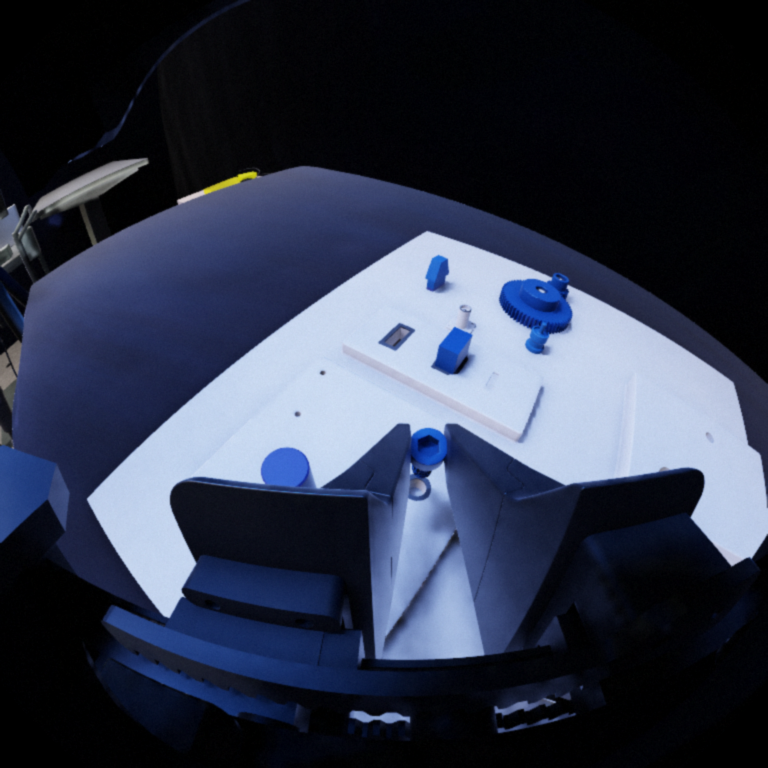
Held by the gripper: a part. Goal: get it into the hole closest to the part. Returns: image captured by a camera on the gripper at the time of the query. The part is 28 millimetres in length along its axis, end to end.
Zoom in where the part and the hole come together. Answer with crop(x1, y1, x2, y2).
crop(360, 400, 490, 530)
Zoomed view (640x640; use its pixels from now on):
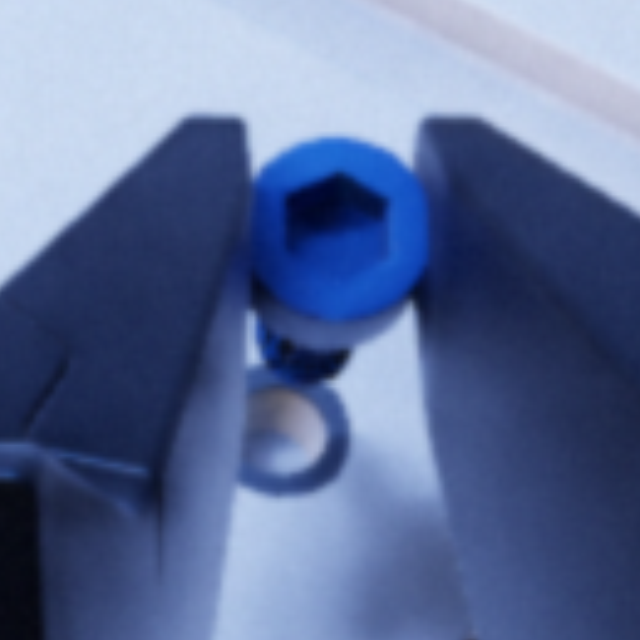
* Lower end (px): [305, 336]
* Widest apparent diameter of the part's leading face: 101 px
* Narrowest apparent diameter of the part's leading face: 97 px
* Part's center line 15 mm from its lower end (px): [320, 284]
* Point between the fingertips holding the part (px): [310, 189]
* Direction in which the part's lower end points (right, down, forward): [0.03, 0.48, 0.88]
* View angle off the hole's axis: 25.0 degrees
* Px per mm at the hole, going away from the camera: 10.1
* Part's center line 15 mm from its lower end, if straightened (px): [334, 242]
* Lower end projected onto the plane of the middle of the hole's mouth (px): [276, 428]
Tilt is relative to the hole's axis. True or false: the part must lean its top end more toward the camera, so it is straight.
False
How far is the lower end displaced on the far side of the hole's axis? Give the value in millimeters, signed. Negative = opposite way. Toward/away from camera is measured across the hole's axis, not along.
0.0
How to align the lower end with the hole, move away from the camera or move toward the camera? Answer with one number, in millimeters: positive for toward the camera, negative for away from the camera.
0.0
